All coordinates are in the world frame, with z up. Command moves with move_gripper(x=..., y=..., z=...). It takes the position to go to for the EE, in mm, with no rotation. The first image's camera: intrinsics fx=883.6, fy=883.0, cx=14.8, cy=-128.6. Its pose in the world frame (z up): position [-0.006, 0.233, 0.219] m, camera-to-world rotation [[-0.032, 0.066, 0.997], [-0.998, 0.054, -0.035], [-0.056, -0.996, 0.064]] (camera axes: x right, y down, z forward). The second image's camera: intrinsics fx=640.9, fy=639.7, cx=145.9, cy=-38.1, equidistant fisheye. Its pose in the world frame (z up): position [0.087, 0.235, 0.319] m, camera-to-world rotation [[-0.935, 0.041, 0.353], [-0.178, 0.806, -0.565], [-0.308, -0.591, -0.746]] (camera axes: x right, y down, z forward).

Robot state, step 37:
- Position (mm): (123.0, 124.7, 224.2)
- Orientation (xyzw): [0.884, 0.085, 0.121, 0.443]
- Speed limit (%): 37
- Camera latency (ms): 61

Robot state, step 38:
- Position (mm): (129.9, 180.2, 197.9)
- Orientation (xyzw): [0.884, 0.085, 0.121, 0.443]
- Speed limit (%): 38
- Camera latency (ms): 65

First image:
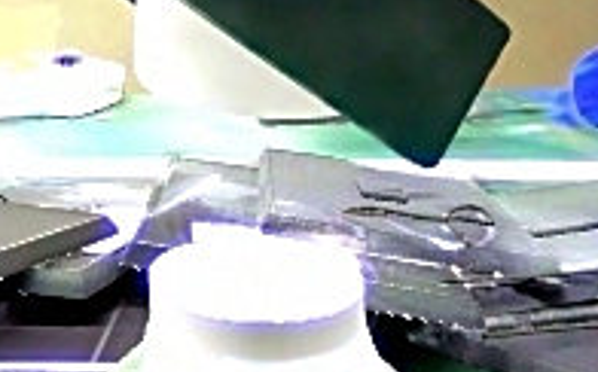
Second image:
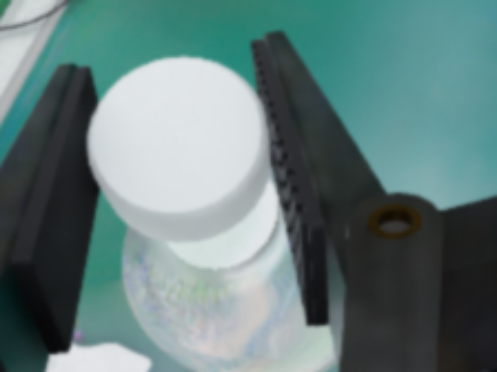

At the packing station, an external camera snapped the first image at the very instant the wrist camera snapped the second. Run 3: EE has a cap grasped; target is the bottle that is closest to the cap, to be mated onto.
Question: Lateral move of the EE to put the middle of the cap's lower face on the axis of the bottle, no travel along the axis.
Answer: move_gripper(x=128.8, y=183.1, z=197.9)
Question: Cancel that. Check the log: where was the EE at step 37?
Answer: (123.0, 124.7, 224.2)
